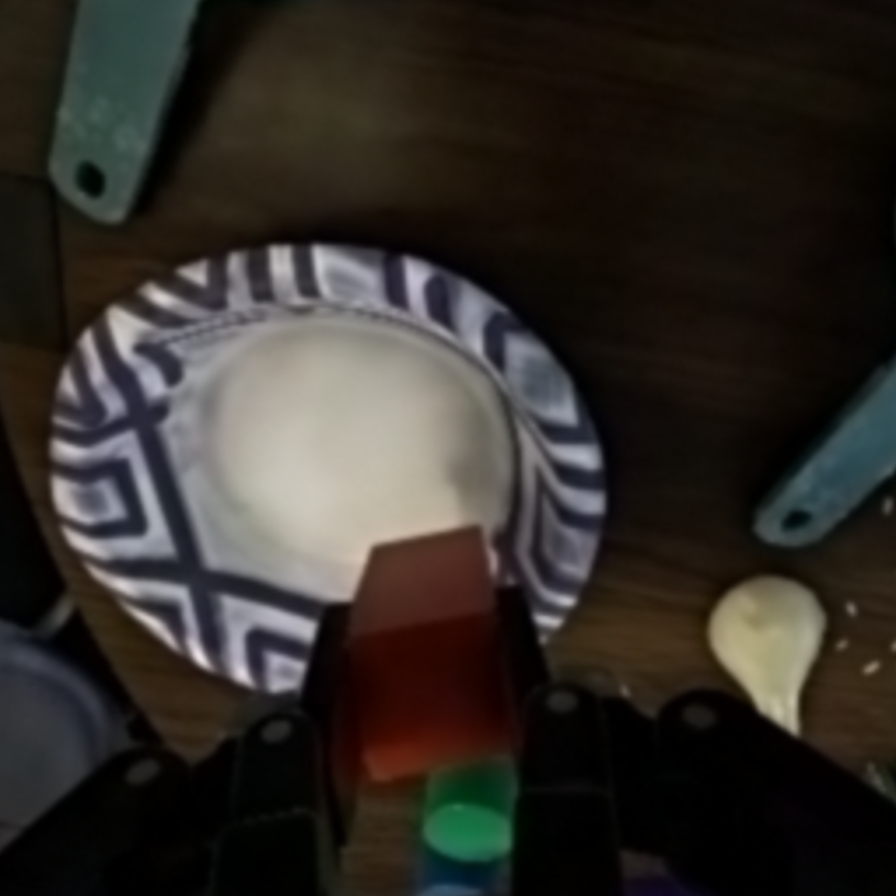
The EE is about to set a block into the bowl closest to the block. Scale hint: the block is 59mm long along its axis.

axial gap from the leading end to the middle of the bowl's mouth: 13 mm
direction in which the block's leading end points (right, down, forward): [0.01, -0.19, 0.98]
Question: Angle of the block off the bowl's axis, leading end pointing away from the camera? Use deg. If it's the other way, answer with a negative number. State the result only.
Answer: 20.0
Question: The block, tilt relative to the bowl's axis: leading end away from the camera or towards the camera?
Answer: away
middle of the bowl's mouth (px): x=323, y=519
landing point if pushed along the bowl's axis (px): x=441, y=556
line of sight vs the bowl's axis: 37.7°
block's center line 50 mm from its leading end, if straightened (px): x=415, y=744
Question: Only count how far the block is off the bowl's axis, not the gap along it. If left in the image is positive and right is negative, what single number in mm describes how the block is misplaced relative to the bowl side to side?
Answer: -34 mm
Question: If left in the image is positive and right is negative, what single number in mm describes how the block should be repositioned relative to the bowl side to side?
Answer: +34 mm
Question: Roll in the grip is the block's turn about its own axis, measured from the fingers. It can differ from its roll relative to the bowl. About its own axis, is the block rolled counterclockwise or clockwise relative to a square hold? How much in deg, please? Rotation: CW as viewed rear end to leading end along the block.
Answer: counterclockwise, 6.8°
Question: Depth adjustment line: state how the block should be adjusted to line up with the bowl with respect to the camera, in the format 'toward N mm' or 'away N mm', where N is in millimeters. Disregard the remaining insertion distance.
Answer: toward 2 mm
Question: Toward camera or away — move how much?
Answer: 2 mm toward the camera.
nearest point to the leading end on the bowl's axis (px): x=312, y=548
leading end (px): x=437, y=586
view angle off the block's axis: 20.5°
